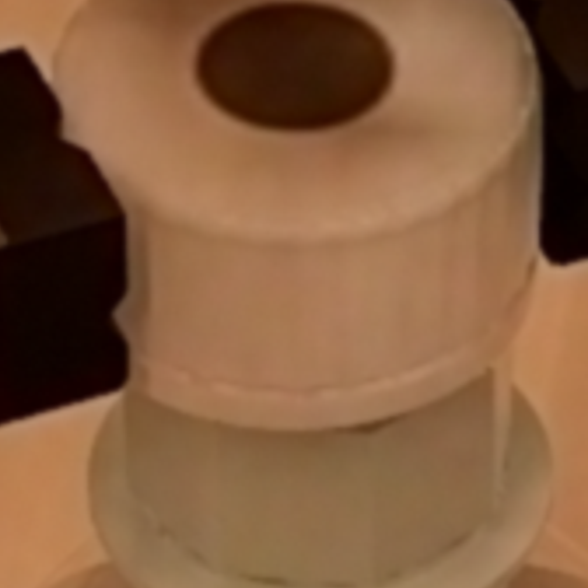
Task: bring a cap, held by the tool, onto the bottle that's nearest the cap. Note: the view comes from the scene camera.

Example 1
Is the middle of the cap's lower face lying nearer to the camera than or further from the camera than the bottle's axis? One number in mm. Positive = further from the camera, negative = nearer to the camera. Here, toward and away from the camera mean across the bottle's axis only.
-1
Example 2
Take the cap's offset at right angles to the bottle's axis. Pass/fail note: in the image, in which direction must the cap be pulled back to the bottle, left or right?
Right
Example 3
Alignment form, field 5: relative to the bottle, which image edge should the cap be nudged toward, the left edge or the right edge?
Right edge
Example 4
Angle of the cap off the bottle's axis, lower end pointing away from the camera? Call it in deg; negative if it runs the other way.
-0.7
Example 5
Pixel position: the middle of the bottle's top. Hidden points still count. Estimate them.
(316,298)
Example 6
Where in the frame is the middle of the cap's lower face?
(295,269)
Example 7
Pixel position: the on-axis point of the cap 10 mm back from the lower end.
(295,153)
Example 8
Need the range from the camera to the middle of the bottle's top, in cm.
57.0 cm
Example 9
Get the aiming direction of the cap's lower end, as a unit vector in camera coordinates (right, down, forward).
[0.02, 0.74, 0.67]
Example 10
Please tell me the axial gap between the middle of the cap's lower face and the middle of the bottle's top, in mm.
3
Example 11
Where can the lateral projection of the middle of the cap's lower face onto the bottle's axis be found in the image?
(315,261)
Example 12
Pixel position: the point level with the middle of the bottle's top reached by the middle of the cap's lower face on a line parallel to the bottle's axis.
(295,306)
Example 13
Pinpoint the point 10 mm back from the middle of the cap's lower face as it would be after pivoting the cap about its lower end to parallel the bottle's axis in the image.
(292,155)
